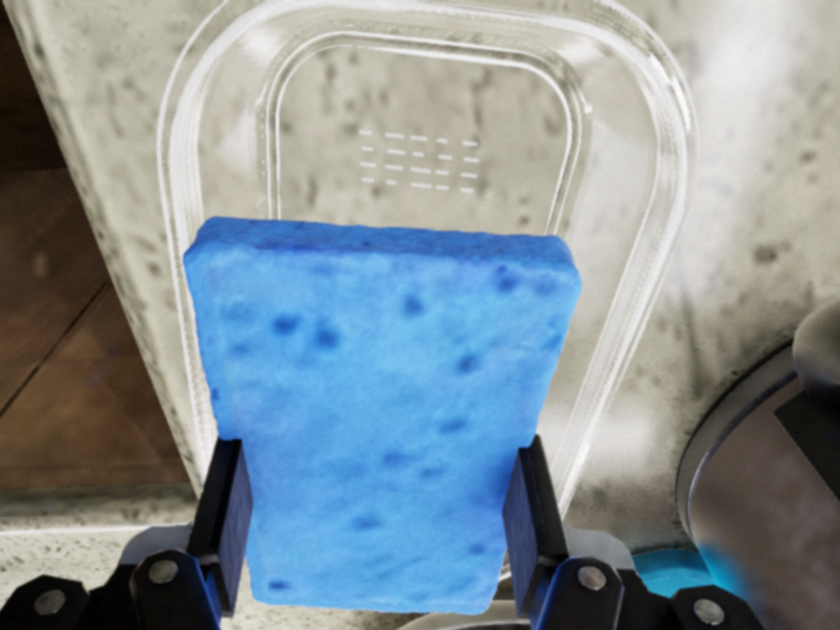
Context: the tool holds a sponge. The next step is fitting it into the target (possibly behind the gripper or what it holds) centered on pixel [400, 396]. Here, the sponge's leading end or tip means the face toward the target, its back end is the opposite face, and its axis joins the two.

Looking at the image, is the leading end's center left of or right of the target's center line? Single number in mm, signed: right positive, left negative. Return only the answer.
-5.8
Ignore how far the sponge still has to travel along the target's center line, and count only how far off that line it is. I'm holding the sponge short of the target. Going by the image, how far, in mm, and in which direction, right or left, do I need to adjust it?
5.8 mm, right
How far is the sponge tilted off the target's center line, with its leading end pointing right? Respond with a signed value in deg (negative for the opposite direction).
1
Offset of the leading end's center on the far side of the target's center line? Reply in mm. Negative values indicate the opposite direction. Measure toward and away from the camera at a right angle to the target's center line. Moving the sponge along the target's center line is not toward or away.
-7.6
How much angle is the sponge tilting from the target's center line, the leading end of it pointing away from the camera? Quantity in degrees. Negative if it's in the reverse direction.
-3
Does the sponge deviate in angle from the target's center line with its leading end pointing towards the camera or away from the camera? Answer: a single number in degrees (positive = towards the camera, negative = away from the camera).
3
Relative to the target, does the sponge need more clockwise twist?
Yes.
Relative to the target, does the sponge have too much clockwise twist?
No.
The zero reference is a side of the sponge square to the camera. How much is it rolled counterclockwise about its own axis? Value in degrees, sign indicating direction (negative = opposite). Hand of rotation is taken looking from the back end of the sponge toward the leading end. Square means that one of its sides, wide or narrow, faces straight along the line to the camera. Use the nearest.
1
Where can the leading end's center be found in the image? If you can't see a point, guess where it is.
(378, 443)
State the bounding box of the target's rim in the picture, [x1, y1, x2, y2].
[181, 11, 668, 587]
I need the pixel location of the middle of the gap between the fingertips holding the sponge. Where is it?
(378, 445)
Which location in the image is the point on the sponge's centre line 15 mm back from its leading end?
(375, 486)
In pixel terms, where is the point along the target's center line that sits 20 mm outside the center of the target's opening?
(400, 438)
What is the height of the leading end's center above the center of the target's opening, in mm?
31.5 mm
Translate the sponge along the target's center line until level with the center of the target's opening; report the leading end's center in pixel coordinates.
(381, 374)
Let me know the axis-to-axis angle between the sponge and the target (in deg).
3 degrees
